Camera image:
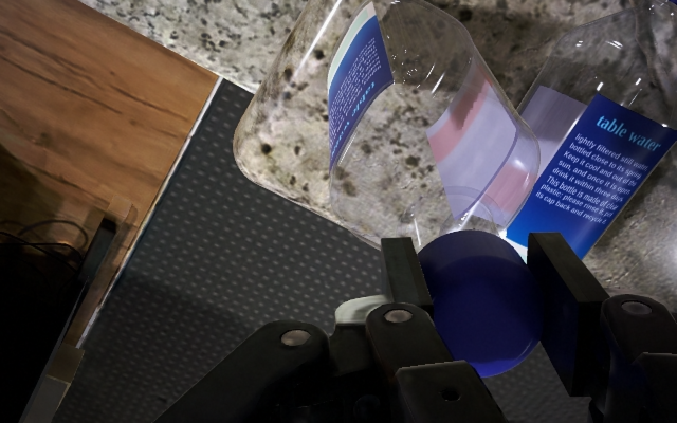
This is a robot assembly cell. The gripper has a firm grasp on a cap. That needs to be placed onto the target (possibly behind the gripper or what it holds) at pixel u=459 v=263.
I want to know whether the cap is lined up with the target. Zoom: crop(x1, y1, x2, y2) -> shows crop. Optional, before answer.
crop(420, 150, 630, 360)
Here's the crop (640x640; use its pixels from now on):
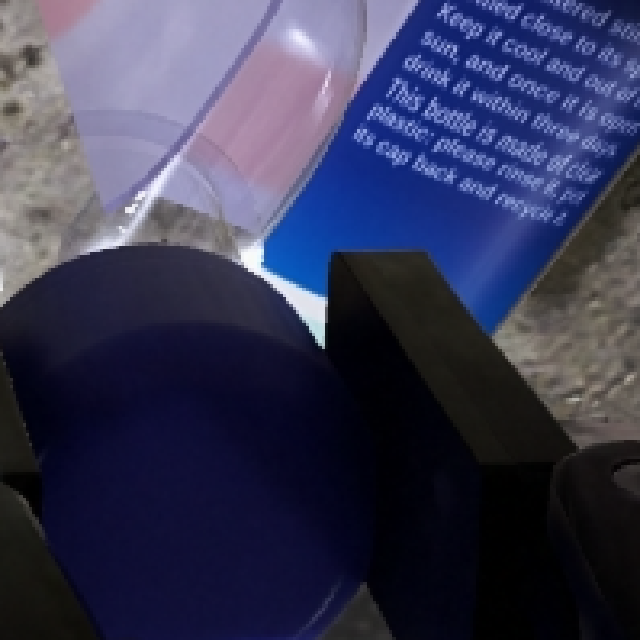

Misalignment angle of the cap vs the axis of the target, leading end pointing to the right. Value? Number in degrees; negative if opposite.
-3.5

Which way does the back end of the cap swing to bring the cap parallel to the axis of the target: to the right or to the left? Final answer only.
left

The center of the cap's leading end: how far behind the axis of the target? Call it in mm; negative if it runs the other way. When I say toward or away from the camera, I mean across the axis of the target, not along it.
-3

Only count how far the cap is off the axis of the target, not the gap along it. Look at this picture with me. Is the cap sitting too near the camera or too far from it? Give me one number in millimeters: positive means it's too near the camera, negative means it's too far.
+3 mm

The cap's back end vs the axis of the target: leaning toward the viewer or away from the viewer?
toward

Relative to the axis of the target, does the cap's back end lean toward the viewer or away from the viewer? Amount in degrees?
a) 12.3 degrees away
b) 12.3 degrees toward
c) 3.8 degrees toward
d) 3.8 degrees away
b
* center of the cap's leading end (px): (138, 420)
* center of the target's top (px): (120, 347)
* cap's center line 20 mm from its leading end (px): (190, 537)
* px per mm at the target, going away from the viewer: 9.1
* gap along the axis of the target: 13 mm
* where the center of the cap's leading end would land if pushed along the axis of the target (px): (109, 326)
